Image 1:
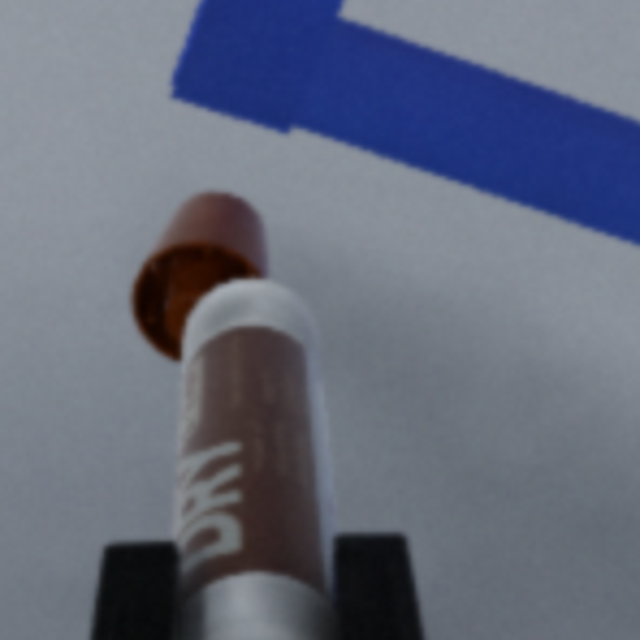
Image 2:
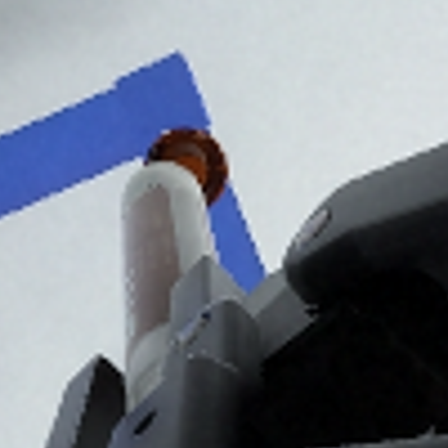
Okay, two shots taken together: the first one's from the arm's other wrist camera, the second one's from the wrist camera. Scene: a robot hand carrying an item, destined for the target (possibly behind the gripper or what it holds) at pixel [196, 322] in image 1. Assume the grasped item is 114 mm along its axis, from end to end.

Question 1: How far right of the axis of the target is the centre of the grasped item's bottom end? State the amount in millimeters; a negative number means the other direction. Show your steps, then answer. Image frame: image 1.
Leading end at (251, 340), target at (196, 322)
Gap along the axis ≈ 4.5 mm
Pushed straight on, it lands at (253, 324)
Its miss has a component of 56.5 px right
Scale that way ≈ 7.46 px/mm
Offset = 56.5 / 7.46 = 7.6 mm
So: 7.6
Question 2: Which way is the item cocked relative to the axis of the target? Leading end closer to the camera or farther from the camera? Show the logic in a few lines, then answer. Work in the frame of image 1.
Leading end at (251, 340)
50 mm back along its center line: (254, 508)
If it were straight, that would be at (214, 550)
The difference has a component of 46.5 px closer to the camera
At about 7.76 px/mm, that's 46.5 / 7.76 = 6.0 mm
Its back end leans asin(6.0 / 50) = 7° that way, so its leading end points farther from the camera
So: Farther
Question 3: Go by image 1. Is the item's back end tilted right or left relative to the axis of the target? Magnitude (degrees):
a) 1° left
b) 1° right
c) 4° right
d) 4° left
c
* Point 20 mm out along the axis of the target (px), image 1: (179, 394)
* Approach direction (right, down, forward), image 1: [0.08, -0.38, 0.92]
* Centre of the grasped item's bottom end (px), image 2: (162, 202)
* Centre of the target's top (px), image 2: (187, 174)
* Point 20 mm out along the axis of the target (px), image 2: (193, 189)
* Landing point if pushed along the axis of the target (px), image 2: (161, 198)
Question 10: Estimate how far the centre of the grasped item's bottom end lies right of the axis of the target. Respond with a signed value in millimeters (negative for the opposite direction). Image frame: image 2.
-5.8
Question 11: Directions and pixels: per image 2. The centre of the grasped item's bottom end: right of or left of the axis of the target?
Left
